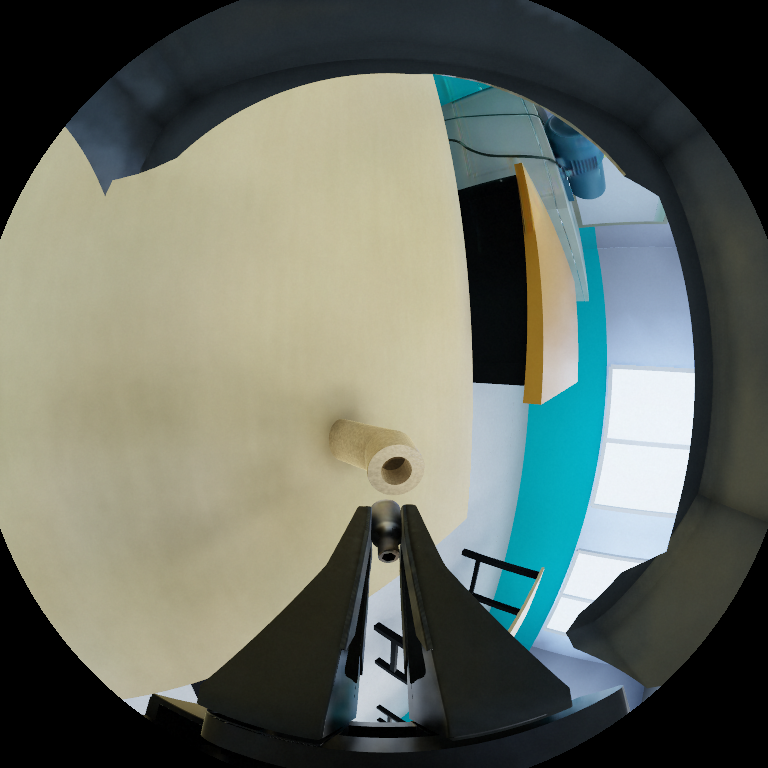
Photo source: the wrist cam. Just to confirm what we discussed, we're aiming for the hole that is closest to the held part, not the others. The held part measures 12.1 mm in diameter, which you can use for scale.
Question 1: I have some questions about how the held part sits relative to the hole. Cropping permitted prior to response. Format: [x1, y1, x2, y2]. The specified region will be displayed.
[300, 400, 480, 580]
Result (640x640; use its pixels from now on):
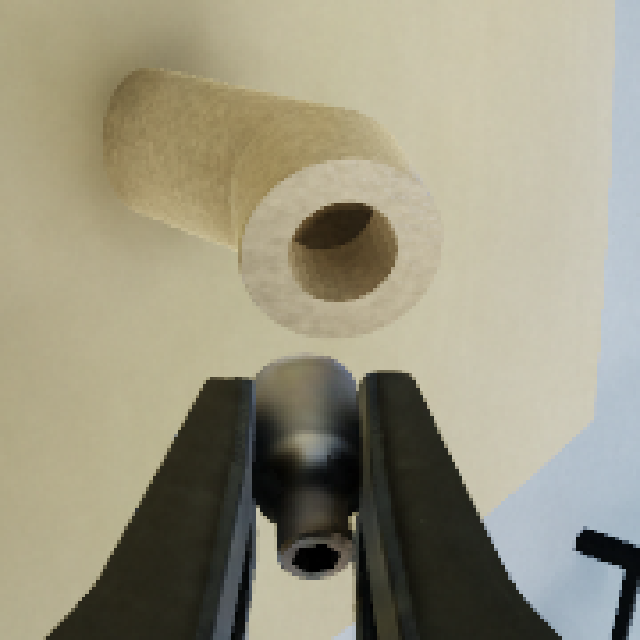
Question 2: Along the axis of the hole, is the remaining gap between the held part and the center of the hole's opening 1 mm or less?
No
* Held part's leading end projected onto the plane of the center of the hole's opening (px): [287, 324]
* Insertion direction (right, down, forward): [-0.12, -0.17, 0.98]
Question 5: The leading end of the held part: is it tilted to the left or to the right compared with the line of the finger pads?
Left
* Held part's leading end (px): [301, 391]
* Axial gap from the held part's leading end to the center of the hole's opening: 14.2 mm
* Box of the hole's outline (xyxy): [287, 201, 397, 302]
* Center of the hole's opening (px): [343, 253]
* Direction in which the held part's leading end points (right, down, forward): [-0.05, -0.28, 0.96]
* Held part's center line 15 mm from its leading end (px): [310, 492]
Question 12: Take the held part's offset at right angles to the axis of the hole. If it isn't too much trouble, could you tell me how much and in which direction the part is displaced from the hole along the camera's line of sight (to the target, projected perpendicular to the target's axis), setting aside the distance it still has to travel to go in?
7.6 mm away from the camera
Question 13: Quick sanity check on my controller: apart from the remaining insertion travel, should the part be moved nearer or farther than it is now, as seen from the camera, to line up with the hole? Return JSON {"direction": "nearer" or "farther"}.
{"direction": "nearer"}
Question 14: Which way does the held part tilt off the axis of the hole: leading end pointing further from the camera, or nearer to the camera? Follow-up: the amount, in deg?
5.7° nearer
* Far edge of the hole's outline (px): [355, 299]
